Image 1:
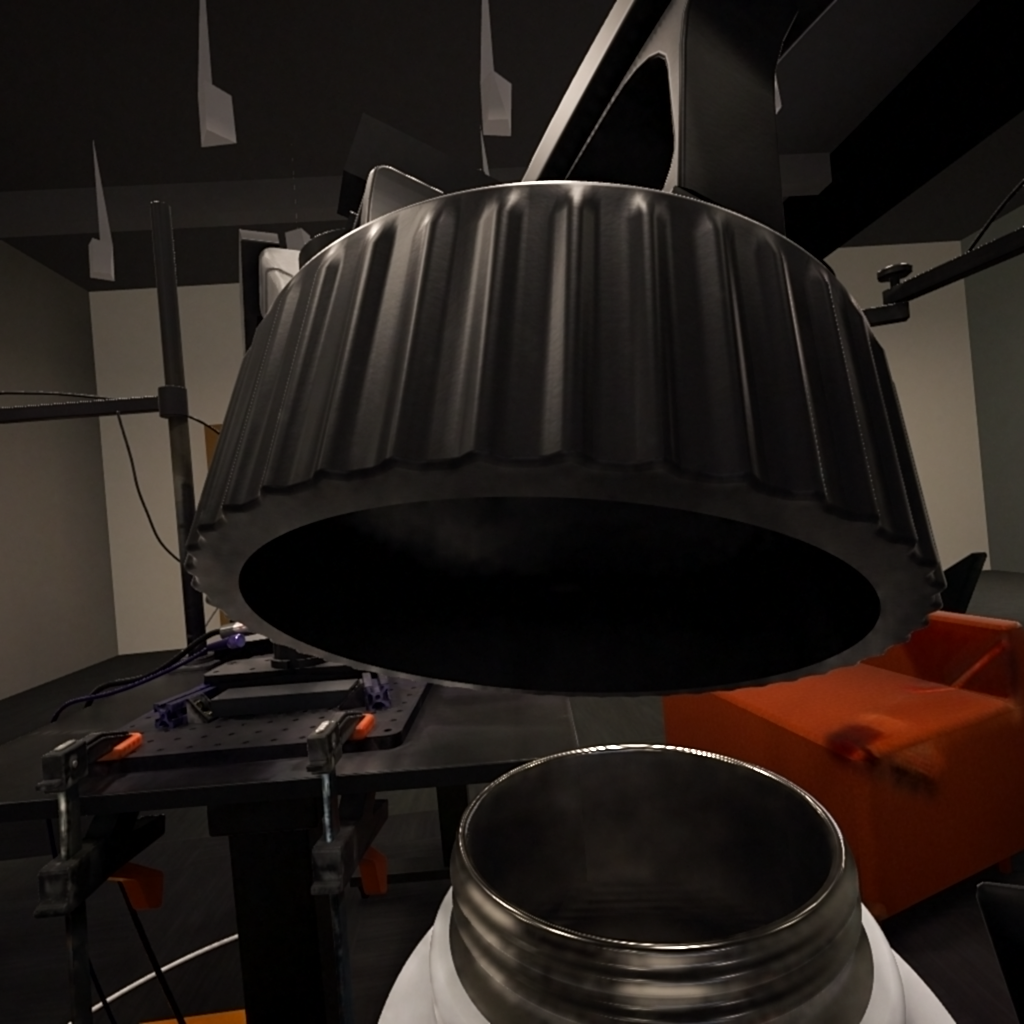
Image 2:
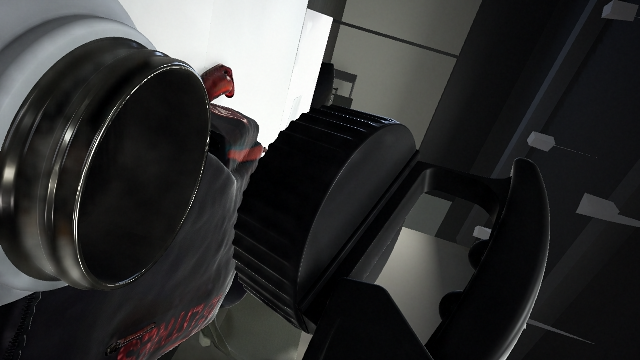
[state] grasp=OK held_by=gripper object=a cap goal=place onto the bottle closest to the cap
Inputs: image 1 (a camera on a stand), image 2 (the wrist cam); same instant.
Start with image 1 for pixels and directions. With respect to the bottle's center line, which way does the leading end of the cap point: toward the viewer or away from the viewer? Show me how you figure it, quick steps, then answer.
If it were straight, the cap would be seen about 78° from end-on
It's seen about 105° from end-on
Its tail end leans 105 - 78 = 27° away from the viewer, so its leading end points toward the viewer
Final answer: Toward
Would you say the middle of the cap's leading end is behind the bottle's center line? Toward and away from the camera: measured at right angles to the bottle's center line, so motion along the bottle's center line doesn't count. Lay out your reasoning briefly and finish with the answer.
Image 1: leading end at [547, 636], bottle at [638, 814]
Image 2: leading end at [308, 203], bottle at [161, 177]
Let g be the gap along the axis, d the offset away from image 1's camera, and s the offset to the right in image 1
s ≈ -9.5 mm
In image 1 it looks 16.2 mm out along the axis: 0.89 g + 0.45 d + 0.02 s = 16.2
In image 2 it looks 46.4 mm out along the axis: 0.91 g - 0.37 d - 0.19 s = 46.4
Solving: g = 35.4 mm, d = -33.5 mm
Final answer: No
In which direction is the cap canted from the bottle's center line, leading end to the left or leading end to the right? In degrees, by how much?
Left, 4°
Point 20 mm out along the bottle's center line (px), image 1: [628, 686]
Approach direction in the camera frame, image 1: [0.08, 1.00, -0.01]
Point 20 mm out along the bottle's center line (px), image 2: [236, 201]
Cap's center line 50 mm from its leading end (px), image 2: [452, 271]
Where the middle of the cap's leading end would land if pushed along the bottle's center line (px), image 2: [210, 173]
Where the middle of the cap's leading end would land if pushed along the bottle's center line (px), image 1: [573, 981]
